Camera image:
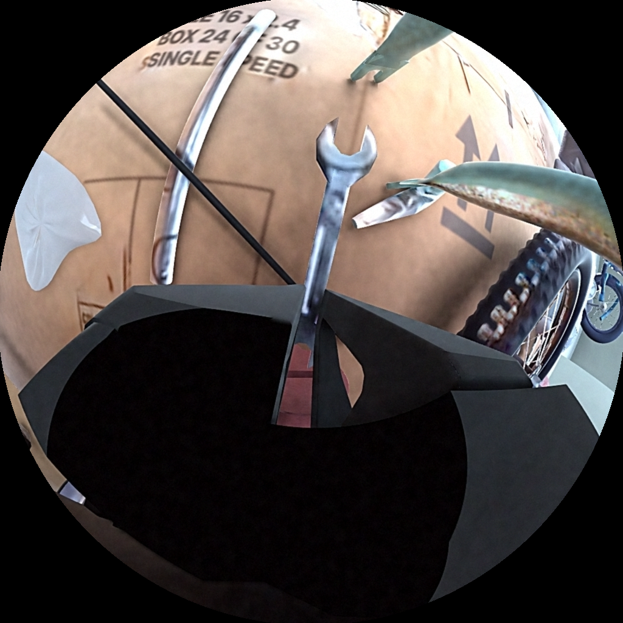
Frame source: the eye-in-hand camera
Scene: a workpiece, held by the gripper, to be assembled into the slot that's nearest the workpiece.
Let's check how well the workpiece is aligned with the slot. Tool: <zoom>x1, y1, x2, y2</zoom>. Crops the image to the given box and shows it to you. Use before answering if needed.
<zoom>160, 190, 420, 450</zoom>
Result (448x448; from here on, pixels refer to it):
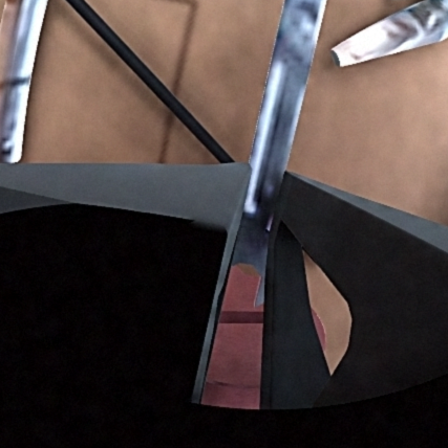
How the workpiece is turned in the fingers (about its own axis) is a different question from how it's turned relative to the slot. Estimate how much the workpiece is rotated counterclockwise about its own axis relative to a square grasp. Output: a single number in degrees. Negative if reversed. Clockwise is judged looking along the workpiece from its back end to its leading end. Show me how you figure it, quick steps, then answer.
Across its leading end, its midline runs from [214, 299] to [257, 305]
Square in the fingers, that would run from [214, 298] to [257, 306]
So it's rolled about 1° counterclockwise
So: 1
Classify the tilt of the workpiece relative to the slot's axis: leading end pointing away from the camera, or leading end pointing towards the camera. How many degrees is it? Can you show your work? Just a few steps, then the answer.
If it were straight, the workpiece would be seen about 56° from end-on
It's seen about 51° from end-on
Its back end leans 56 - 51 = 5° towards the camera, so its leading end points away from the camera
So: Away, 5 deg
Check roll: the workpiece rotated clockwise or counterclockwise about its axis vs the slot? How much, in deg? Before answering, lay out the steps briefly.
Across its leading end, its midline runs from [214, 299] to [257, 305]
Matched to the slot, that would run from [214, 302] to [257, 302]
So it's rolled about 13° clockwise
So: Clockwise, 13 deg
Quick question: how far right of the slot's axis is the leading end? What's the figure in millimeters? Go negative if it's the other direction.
-0.3
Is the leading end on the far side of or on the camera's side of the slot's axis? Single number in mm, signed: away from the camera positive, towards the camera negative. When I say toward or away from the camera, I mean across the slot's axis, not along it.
-3.4
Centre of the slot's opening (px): [234, 317]
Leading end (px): [236, 302]
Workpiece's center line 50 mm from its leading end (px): [274, 135]
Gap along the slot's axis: 7.8 mm
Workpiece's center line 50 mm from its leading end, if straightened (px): [270, 131]
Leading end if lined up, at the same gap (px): [238, 296]
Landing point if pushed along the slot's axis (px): [232, 323]
